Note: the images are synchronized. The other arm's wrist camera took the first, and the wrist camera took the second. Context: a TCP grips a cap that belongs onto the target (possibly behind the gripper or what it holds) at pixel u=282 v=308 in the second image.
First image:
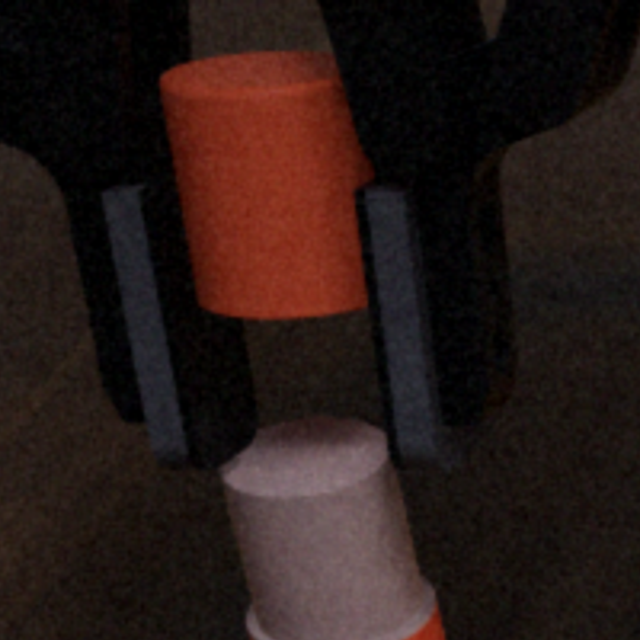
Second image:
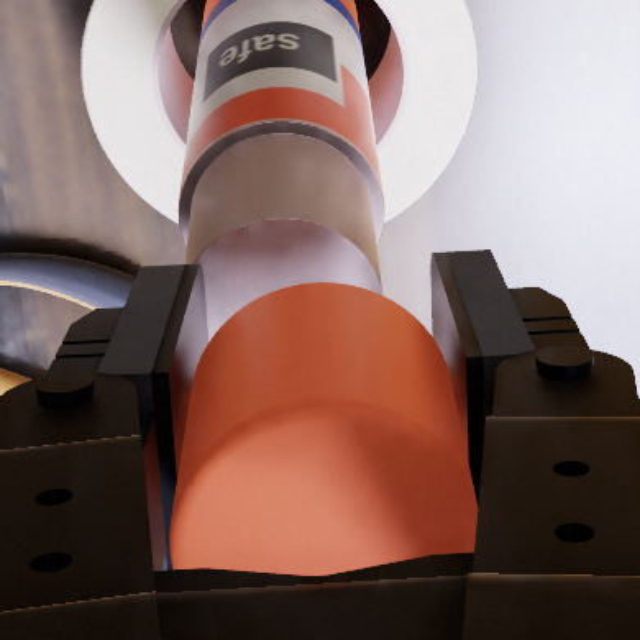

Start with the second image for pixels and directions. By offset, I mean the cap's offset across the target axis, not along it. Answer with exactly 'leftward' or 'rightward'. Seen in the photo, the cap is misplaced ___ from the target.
rightward

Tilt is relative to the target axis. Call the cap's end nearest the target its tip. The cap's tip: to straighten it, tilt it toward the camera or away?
Toward, by 10°.

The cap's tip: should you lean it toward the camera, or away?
toward

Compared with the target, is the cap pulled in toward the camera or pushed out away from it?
Pulled in

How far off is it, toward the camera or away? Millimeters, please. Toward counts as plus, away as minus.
+2.1 mm

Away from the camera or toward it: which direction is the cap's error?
Toward the camera.
